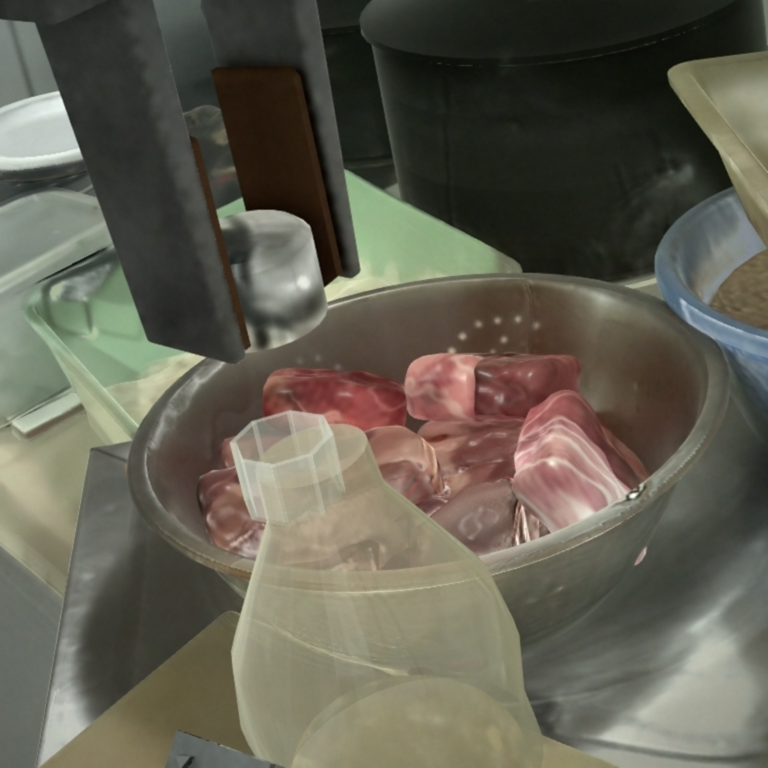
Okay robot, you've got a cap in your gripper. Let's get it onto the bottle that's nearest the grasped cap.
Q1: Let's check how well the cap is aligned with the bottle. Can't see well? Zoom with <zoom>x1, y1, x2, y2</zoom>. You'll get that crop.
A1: <zoom>100, 190, 440, 530</zoom>
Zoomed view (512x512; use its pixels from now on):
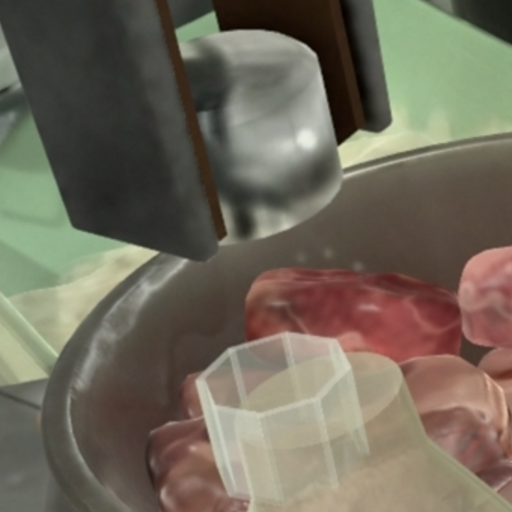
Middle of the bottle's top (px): (272, 373)
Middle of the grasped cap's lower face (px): (242, 193)
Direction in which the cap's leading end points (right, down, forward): [0.18, 0.85, 0.50]
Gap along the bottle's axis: 0.0327 m
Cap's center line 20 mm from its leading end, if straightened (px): (214, 69)
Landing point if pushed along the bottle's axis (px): (286, 379)
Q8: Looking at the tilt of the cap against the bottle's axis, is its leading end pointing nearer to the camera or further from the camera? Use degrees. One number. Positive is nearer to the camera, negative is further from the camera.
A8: -1
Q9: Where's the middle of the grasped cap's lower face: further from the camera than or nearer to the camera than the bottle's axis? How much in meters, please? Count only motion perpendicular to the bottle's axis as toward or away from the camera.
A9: Nearer, 0.0029 m
